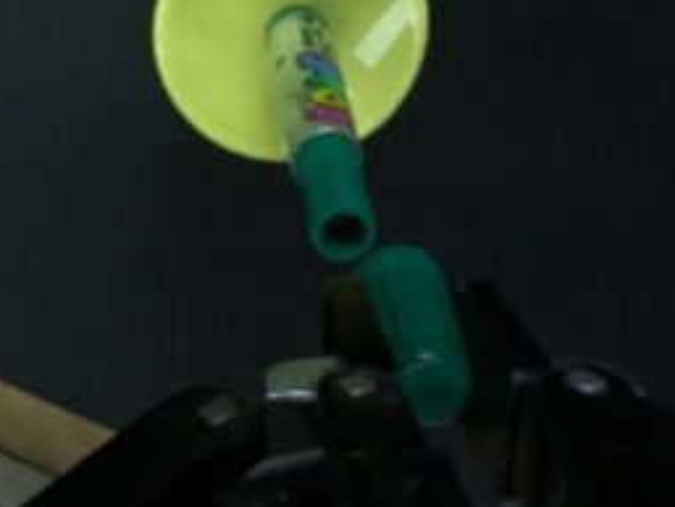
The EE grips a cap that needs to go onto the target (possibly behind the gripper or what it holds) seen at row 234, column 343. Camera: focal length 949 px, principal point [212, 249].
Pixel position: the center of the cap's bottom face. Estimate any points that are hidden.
[395, 286]

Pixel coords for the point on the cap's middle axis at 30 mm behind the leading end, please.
[423, 383]

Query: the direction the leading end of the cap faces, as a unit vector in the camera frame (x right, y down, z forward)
[0.02, -0.47, 0.88]

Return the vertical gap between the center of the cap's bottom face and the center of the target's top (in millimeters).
17 mm

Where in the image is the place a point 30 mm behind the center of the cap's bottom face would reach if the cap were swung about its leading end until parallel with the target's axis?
[427, 394]

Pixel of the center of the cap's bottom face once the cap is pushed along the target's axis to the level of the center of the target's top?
[381, 237]

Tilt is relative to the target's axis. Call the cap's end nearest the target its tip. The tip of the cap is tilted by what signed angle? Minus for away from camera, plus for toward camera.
-4°

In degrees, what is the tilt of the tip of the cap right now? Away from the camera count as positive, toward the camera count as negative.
+4°

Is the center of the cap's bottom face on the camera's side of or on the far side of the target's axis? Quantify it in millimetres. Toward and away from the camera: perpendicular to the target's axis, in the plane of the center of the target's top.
far side, 3 mm

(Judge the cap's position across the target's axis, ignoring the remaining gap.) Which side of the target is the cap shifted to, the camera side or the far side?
The far side, 3 mm.

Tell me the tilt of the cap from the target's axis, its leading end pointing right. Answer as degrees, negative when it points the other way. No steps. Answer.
0

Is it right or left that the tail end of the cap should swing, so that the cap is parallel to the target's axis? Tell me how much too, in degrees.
0°
